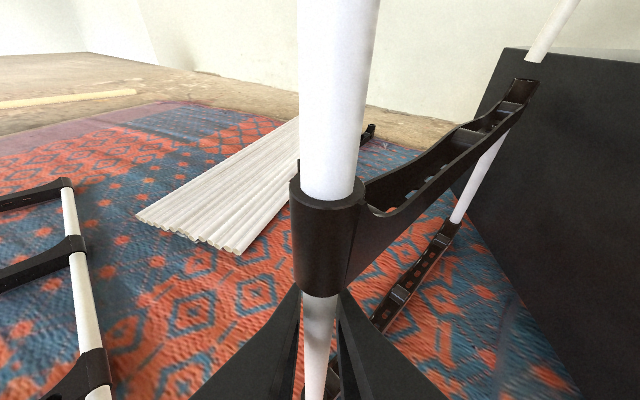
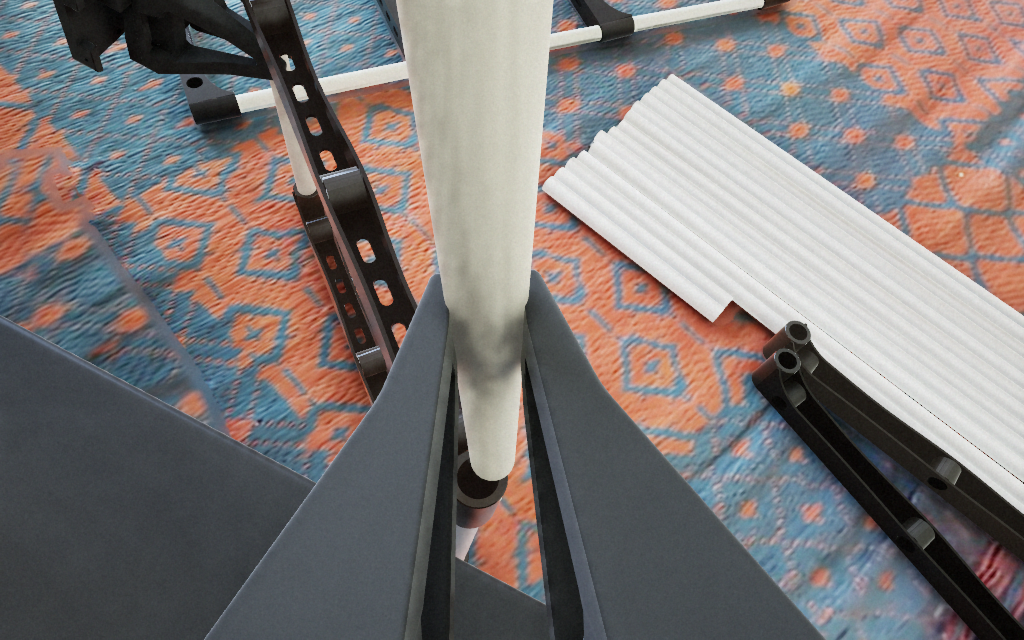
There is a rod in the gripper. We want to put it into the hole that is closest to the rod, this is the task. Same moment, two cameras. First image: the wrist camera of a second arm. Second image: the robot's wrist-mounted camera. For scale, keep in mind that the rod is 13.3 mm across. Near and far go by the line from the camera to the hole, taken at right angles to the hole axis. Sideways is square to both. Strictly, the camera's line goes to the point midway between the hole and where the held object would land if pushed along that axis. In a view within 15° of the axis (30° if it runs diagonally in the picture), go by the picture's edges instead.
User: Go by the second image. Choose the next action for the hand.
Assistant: Swing the rod's top 5.2 degrees right and 3.5 degrees farther from the camera, pivoting on its leading end. Move the rod 2.5 mm left and 2.7 mm closer to the camera. Then push it straight in.
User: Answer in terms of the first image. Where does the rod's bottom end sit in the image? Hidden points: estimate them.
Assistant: (532, 61)
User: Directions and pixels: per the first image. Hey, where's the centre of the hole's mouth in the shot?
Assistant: (527, 80)
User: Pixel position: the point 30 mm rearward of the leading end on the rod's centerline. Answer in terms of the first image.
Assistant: (557, 20)
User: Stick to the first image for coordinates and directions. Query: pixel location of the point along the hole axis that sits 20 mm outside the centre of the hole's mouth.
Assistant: (539, 55)
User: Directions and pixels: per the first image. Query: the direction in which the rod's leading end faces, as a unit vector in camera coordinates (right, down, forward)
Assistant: [-0.09, 0.74, 0.67]
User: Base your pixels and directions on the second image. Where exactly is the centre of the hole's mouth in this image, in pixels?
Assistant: (478, 477)
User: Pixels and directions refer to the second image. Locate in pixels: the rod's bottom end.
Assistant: (492, 458)
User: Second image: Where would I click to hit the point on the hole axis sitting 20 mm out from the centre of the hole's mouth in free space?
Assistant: (483, 460)
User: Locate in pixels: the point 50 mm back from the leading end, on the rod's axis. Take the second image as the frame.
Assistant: (490, 403)
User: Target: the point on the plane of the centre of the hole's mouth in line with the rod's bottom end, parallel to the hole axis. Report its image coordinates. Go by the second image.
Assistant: (487, 472)
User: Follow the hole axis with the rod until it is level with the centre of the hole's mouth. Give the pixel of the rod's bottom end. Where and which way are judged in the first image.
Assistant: (522, 79)
